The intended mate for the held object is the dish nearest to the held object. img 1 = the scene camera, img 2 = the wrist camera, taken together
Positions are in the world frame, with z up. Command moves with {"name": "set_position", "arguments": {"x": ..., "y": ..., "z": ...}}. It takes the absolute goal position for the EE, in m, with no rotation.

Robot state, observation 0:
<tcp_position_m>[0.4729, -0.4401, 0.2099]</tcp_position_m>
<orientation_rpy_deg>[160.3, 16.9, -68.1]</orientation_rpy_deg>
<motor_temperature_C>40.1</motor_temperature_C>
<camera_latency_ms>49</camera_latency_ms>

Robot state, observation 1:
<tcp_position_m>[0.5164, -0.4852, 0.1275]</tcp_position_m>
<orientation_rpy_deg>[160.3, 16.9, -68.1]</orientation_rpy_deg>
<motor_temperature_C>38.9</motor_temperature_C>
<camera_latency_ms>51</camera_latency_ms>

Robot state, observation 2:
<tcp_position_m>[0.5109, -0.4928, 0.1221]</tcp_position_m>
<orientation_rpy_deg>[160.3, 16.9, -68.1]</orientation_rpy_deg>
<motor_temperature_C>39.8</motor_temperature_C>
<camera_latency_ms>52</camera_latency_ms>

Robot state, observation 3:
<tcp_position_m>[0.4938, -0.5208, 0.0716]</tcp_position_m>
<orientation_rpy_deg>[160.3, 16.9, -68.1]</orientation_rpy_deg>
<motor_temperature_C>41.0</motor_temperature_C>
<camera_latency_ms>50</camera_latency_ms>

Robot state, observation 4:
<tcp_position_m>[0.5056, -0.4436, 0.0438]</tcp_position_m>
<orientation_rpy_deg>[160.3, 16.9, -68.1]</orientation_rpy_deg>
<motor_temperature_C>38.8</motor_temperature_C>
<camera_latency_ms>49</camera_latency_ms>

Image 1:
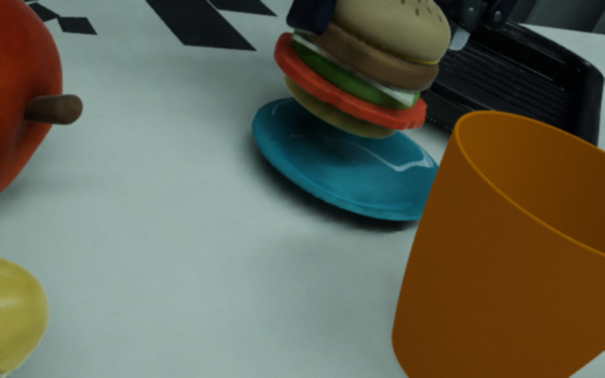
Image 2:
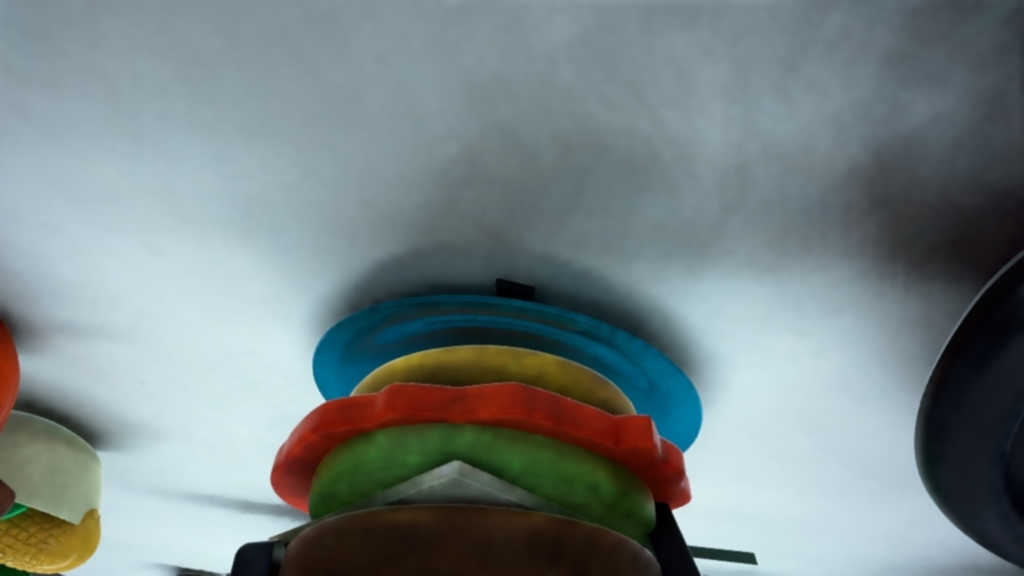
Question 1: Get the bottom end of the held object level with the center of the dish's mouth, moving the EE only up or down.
{"name": "set_position", "arguments": {"x": 0.5056, "y": -0.4436, "z": 0.0328}}
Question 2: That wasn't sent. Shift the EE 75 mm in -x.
{"name": "set_position", "arguments": {"x": 0.4306, "y": -0.4436, "z": 0.0438}}
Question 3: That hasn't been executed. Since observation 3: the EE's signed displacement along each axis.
[0.0118, 0.0772, -0.0278]
